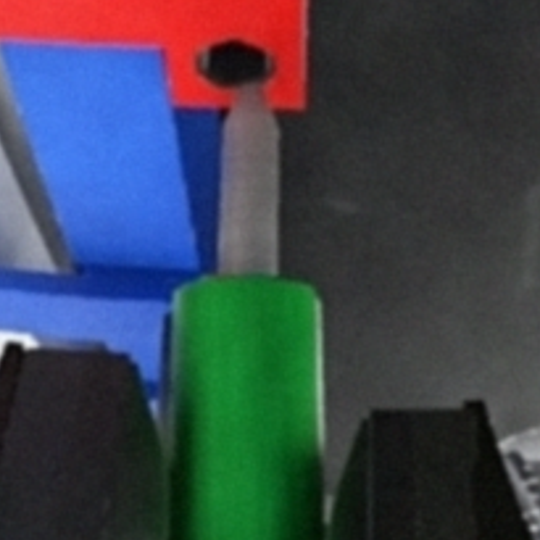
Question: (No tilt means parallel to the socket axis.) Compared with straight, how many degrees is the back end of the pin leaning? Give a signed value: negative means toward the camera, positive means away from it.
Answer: +9.0°

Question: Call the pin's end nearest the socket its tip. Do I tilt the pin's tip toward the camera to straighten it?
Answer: No.

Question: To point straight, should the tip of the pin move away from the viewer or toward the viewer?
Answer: away

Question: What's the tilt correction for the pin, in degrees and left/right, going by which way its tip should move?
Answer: 1.6° right

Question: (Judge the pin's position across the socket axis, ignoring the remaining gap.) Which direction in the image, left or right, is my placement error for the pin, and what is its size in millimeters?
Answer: Right, 2.1 mm
